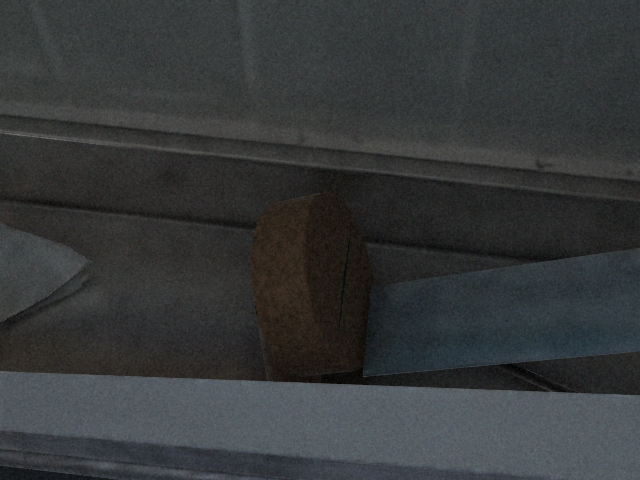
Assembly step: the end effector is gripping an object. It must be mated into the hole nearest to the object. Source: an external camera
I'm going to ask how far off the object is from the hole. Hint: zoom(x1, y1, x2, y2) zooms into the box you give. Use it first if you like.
zoom(220, 100, 600, 480)
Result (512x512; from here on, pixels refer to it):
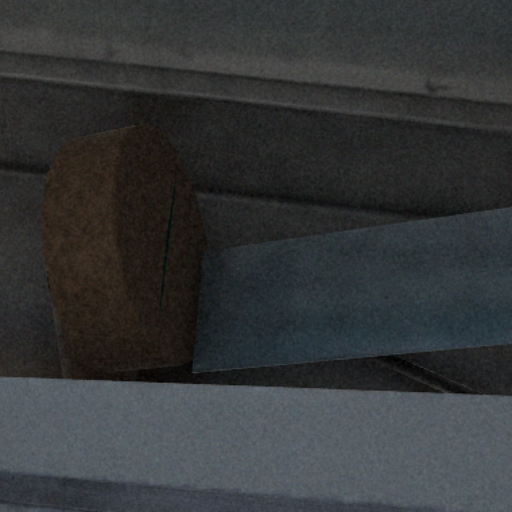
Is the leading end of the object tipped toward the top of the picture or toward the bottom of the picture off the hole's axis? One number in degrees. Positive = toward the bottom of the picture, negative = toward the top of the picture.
-0.8
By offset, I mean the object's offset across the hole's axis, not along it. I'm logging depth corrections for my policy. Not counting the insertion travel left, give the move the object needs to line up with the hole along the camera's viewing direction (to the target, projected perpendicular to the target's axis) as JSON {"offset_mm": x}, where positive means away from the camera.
{"offset_mm": -18.5}
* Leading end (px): (198, 309)
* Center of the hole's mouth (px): (167, 242)
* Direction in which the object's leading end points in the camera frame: [-0.91, 0.16, 0.37]
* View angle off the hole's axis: 68.7°
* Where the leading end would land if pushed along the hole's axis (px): (197, 309)
